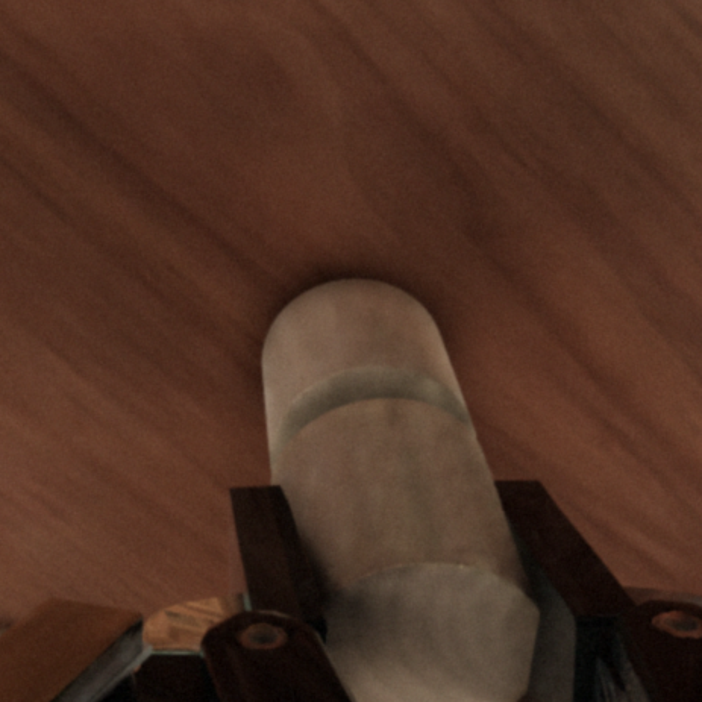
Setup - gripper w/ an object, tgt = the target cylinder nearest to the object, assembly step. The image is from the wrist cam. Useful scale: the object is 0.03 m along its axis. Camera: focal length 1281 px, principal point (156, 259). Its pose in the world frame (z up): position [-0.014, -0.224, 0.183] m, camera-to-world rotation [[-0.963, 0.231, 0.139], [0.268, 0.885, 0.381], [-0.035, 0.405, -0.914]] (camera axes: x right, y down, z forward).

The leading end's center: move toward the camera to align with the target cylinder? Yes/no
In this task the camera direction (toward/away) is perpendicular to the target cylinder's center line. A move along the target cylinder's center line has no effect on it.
no
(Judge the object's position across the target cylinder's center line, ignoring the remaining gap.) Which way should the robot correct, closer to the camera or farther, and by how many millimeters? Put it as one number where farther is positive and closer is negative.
+2 mm
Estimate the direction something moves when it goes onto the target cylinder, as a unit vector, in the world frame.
[0.00, 0.00, -1.00]
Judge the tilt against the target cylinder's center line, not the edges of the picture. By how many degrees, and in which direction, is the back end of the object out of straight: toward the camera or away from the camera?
6°, away from the camera
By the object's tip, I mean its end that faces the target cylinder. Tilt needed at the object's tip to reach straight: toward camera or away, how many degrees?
Away, 6°
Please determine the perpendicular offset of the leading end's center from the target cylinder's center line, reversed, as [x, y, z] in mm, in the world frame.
[-0.2, 1.6, 0.0]
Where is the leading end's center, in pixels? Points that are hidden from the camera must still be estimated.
(377, 483)
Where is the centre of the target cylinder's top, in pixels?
(373, 457)
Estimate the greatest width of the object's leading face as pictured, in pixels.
217 px
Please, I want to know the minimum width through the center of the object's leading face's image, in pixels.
164 px
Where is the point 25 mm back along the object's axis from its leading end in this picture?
(414, 623)
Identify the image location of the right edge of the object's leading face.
(485, 461)
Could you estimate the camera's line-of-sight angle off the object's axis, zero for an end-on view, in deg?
41 degrees
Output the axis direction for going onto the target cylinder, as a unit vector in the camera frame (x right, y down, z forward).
[0.04, -0.40, 0.91]
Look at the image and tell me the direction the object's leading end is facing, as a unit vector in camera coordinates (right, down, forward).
[-0.02, -0.49, 0.87]
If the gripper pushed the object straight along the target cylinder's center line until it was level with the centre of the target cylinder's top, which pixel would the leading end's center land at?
(370, 448)
